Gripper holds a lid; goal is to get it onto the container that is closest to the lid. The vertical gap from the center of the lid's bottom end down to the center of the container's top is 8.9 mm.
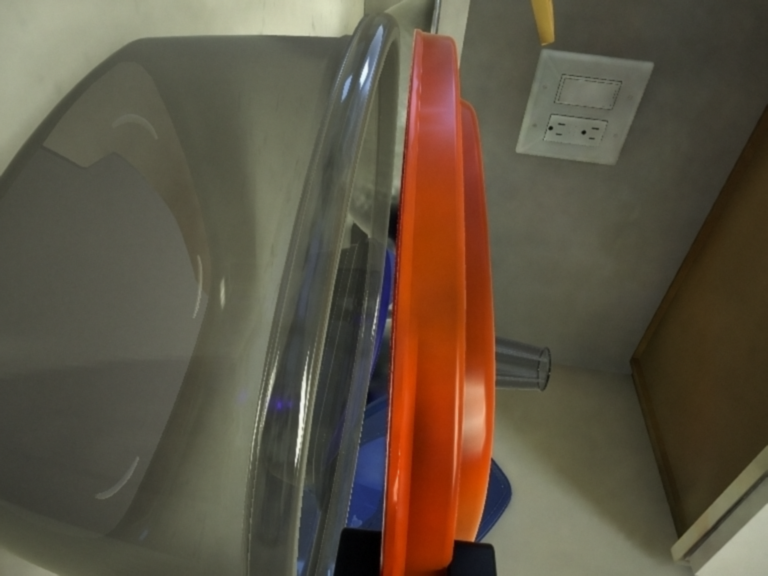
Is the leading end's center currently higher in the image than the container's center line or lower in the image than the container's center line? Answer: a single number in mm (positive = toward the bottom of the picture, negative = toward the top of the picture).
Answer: -1.2

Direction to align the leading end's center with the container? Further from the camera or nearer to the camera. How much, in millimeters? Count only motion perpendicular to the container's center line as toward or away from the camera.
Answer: Can't tell exactly from this view: probably between 8.0 mm nearer and 12.0 mm further. A closer look or another angle would help.

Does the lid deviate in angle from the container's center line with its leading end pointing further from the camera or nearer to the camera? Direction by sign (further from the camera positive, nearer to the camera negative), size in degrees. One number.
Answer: -1

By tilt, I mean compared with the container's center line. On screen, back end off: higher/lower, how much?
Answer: Higher, 5°
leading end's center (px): (390, 351)
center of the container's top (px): (361, 350)
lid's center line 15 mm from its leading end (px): (438, 353)
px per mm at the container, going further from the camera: 0.2
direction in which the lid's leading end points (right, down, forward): [-1.00, -0.06, 0.02]
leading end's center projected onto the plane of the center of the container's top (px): (361, 347)
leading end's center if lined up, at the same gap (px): (389, 355)
